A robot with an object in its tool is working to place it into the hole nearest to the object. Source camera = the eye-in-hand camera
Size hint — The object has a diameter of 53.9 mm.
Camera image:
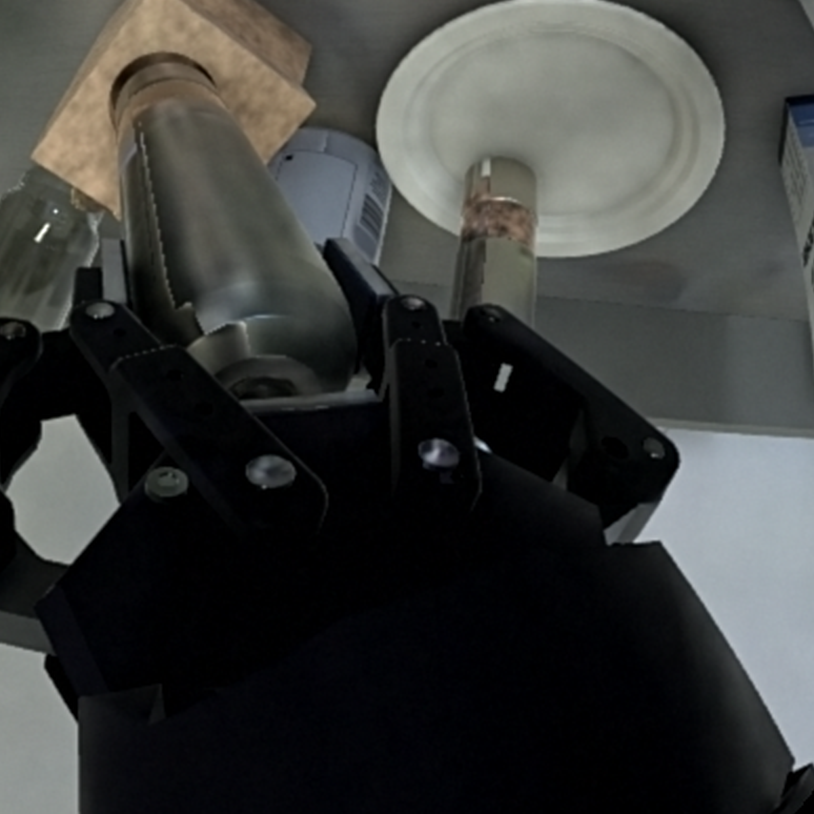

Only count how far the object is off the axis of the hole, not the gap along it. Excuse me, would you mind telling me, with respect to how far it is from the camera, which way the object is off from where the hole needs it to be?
Too far from the camera

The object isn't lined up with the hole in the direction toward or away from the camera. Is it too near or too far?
Too far

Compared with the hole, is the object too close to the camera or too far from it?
Too far

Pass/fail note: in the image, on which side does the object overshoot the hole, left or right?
Right

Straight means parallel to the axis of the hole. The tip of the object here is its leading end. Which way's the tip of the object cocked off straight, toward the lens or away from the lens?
Away

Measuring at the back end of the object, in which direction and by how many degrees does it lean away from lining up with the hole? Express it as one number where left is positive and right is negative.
-4°
